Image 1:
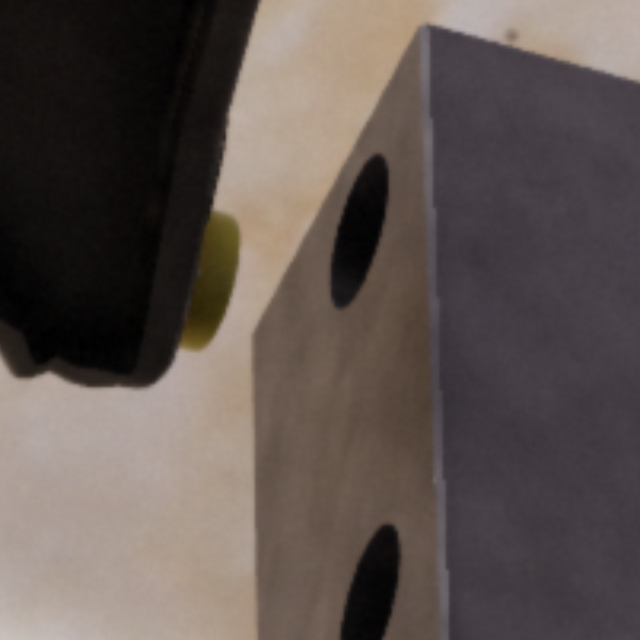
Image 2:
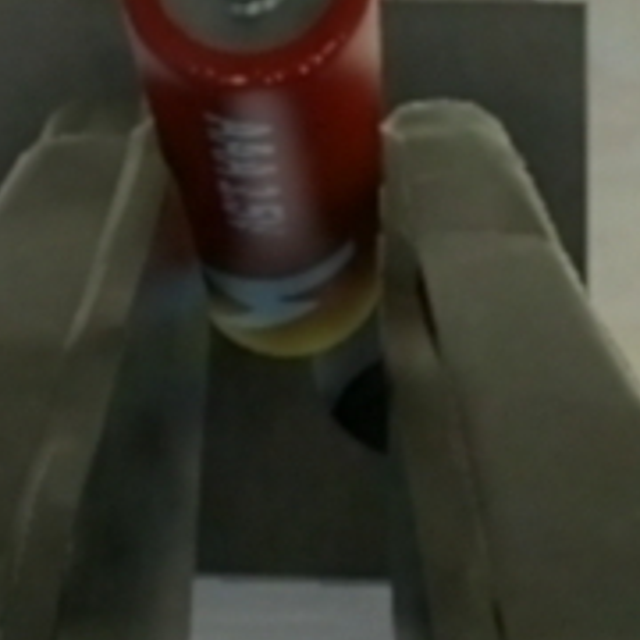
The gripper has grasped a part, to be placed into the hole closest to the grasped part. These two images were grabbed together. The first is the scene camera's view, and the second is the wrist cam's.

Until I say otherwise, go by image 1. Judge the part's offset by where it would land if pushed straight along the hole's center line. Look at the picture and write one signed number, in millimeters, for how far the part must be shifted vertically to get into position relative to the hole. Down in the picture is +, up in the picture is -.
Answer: -6.3 mm
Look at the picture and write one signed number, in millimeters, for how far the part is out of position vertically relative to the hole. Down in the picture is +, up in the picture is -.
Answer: +6.3 mm
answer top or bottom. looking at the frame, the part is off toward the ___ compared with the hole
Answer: bottom
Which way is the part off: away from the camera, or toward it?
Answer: toward
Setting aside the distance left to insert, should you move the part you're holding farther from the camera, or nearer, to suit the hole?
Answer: Farther
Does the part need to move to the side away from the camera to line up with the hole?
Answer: Yes
